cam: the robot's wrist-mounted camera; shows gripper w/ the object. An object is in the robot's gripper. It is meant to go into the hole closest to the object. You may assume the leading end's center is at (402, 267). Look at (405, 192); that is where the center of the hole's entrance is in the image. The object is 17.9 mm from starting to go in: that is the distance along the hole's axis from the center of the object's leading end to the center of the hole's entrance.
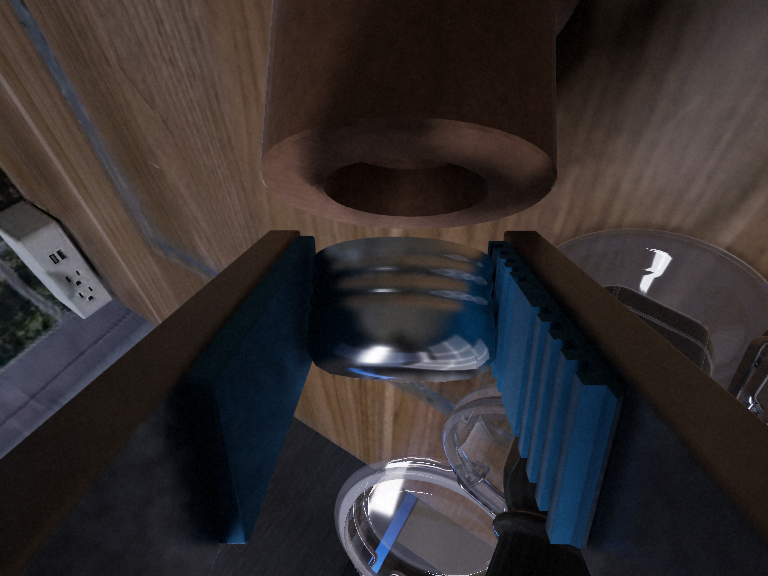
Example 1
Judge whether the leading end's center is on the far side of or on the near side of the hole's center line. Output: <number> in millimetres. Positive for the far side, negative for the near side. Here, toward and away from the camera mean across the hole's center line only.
-9.1
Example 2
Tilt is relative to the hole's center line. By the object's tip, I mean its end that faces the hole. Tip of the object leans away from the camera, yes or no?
Yes
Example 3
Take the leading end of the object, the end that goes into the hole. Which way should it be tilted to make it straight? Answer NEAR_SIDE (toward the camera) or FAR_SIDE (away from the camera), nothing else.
NEAR_SIDE
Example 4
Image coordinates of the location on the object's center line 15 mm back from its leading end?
(400, 347)
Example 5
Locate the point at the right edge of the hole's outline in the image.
(487, 194)
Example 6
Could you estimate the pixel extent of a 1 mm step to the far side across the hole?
1.6
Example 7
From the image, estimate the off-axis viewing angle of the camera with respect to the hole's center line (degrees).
70.3 degrees
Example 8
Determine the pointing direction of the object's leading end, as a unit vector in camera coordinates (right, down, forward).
[0.04, -0.97, 0.23]
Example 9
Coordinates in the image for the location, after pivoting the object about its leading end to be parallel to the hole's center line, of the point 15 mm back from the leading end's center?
(399, 347)
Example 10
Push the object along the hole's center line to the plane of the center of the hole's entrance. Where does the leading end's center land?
(405, 176)
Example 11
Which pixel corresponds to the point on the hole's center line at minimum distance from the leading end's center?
(402, 275)
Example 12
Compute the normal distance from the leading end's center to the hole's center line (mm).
9.1 mm
